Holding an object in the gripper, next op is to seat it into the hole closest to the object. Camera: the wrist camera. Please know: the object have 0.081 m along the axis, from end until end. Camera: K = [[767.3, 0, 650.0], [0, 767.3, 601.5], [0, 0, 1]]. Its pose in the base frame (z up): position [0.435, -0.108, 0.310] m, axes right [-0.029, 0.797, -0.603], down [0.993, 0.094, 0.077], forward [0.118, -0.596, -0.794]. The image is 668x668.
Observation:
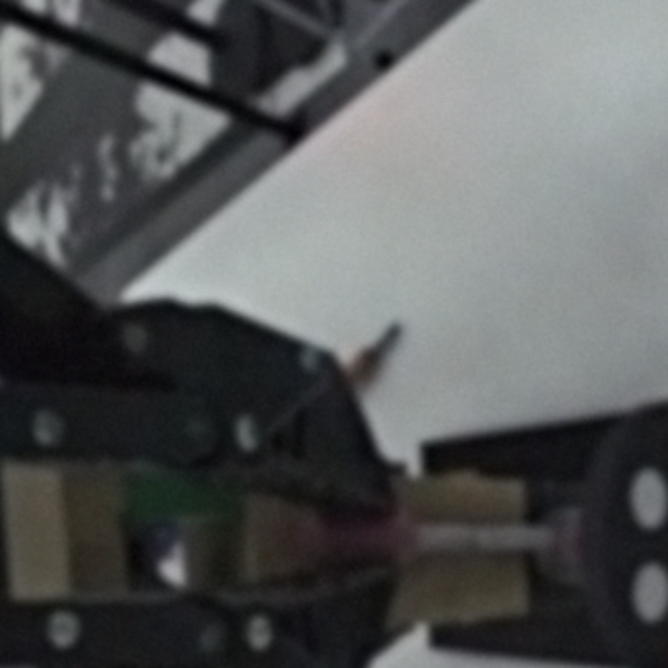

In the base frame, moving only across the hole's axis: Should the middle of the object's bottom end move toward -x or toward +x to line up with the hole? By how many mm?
+x, 2.9 mm

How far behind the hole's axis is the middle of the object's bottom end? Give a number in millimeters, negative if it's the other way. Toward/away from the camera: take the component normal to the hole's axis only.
2.0

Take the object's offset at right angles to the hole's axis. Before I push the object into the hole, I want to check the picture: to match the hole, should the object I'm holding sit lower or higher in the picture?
lower

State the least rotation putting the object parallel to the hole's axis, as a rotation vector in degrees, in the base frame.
[-1, 1, 0]

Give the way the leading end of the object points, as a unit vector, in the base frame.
[0.01, 0.02, -1.00]

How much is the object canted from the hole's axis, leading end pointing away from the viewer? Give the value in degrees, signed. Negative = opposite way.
-1
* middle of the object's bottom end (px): (554, 537)
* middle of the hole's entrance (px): (579, 546)
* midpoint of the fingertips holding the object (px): (374, 537)
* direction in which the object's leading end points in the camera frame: [0.62, -0.07, 0.78]
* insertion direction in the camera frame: [0.60, -0.08, 0.79]
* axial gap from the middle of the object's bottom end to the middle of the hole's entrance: 9.4 mm
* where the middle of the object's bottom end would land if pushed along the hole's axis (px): (574, 537)
